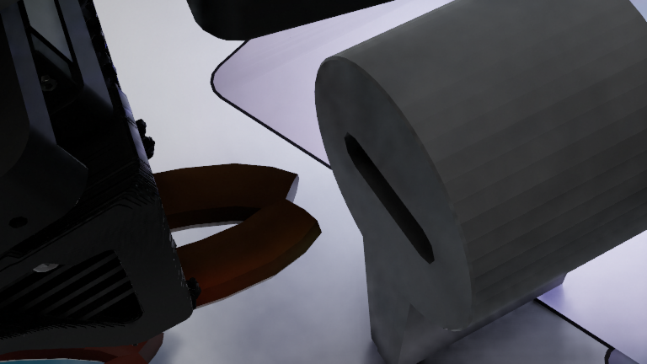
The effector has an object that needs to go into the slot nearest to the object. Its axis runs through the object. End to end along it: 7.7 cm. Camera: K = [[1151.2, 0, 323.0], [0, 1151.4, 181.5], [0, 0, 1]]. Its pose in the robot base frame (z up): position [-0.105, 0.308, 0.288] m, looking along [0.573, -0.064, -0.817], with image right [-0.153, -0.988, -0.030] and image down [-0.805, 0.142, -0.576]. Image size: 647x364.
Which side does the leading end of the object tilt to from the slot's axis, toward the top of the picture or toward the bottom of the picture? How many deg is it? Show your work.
Leading end at [310, 205]
30 mm back along its center line: [183, 237]
If it were straight, that would be at [193, 262]
The difference has a component of 26.9 px toward the top of the picture
At about 4.48 px/mm, that's 26.9 / 4.48 = 6.0 mm
Its tail end leans asin(6.0 / 30) = 12° that way, so its leading end points toward the bottom of the picture
Final answer: down, 12°
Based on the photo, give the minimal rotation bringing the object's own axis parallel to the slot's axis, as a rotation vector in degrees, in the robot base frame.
[-5, -2, 10]
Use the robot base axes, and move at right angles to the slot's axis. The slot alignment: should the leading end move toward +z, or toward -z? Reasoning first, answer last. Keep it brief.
Move toward the bottom of the picture ≈ 6.0 mm, along [-0.80, -0.31, -0.51]
Move further from the camera ≈ -16.1 mm, along [0.48, 0.18, -0.86]
z: 6.0 × -0.51 + -16.1 × -0.86 = 10.8 mm
Final answer: +z
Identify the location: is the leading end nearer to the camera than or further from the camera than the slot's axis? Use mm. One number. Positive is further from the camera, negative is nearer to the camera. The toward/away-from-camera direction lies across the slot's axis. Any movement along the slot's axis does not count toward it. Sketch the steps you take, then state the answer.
Leading end at [310, 205], slot at [387, 196]
Gap along the axis ≈ 12.4 mm
Pushed straight in, it lands at [356, 182]
Its miss has a component of 21.3 px further from the camera
Scale that way ≈ 1.32 px/mm
Offset = 21.3 / 1.32 = 16.1 mm
Final answer: 16.1
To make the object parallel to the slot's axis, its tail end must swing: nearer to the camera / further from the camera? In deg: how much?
nearer, 1°
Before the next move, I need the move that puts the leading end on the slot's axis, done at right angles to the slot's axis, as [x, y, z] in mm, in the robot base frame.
[-12.5, -4.8, 10.8]
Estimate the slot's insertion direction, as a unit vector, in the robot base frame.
[0.36, -0.93, 0.00]
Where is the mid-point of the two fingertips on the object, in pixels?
[144, 252]
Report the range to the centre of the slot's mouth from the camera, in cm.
25.3 cm
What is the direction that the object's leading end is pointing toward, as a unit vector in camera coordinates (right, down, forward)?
[0.94, -0.23, 0.24]
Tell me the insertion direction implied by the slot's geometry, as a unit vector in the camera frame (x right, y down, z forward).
[0.87, -0.42, 0.27]
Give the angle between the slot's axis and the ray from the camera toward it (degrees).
72°
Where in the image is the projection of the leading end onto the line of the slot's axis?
[338, 221]
